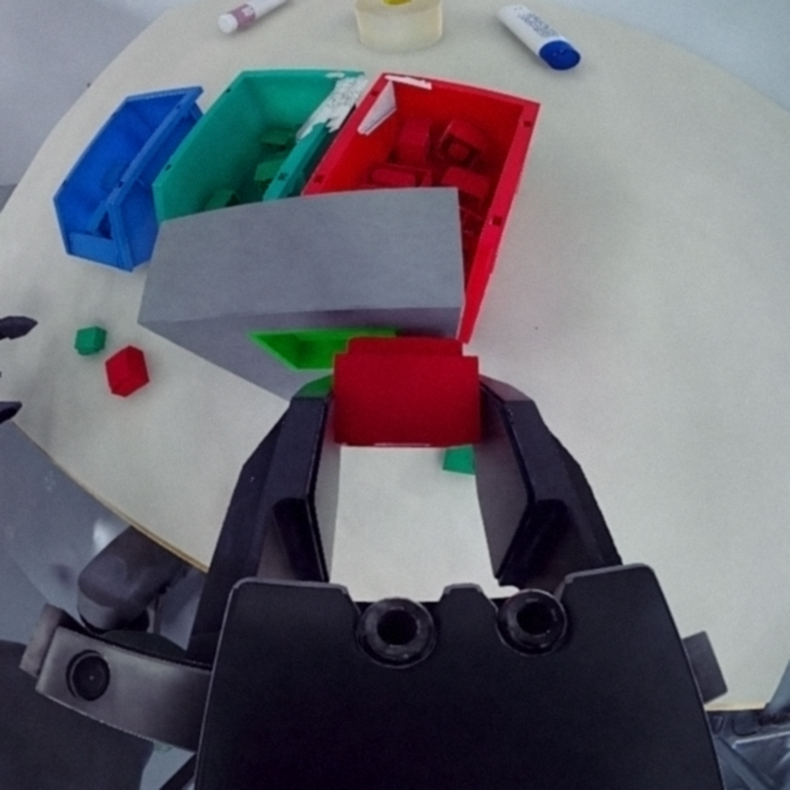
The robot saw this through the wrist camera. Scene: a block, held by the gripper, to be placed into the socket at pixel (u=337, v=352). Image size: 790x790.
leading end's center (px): (402, 352)
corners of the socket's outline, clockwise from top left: (255, 335), (394, 330), (403, 367), (298, 369)
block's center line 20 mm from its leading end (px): (402, 432)
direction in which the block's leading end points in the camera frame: [0.01, -0.99, 0.16]
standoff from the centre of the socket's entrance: 4.1 mm
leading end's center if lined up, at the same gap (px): (337, 366)
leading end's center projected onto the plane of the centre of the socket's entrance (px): (403, 336)
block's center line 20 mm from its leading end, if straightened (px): (402, 432)
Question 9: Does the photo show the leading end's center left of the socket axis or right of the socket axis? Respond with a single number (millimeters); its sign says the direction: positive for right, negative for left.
17.5
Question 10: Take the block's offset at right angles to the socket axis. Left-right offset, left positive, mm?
-17.5 mm
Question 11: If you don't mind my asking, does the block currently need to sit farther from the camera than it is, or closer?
farther
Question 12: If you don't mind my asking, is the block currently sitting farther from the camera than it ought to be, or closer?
closer
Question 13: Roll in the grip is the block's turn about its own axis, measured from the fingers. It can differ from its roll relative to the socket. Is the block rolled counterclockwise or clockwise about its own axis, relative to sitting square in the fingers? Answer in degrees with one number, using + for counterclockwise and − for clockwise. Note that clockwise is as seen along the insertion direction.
-1
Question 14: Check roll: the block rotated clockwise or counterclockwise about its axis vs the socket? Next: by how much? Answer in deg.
clockwise, 7 deg
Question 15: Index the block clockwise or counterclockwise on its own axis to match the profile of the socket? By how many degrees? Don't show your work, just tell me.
counterclockwise, 7 deg
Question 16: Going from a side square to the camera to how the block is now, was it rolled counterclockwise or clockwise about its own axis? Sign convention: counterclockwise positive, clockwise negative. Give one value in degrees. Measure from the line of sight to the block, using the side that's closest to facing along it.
-3
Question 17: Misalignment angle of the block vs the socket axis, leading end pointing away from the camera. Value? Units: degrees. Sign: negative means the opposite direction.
-1
